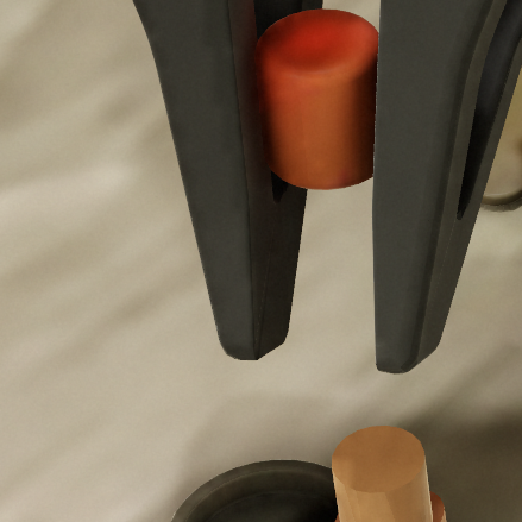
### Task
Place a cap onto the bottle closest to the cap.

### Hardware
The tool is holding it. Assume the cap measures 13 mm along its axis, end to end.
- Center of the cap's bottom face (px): [330, 155]
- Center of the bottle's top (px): [378, 458]
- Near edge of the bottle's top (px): [382, 492]
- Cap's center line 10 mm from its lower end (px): [320, 69]
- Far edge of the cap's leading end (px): [325, 116]
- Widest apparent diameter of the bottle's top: 93 px
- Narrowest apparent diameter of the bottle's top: 66 px
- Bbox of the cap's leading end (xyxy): [264, 115, 397, 196]
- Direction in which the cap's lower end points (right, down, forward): [0.04, 0.76, 0.65]
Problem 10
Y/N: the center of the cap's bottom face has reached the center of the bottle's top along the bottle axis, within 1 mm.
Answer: No
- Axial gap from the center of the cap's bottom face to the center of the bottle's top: 32.0 mm
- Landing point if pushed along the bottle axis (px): [364, 393]
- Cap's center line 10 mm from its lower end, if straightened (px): [319, 74]
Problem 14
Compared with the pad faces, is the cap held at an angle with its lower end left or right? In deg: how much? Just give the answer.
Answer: Right, 1°
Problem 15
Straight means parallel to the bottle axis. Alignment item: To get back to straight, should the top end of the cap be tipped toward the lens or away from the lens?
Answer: The top end should be tipped 4° toward the lens.
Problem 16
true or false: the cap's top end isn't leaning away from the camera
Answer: false
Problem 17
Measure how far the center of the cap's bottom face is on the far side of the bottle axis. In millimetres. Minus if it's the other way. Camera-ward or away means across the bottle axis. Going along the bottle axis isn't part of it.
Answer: 9.5
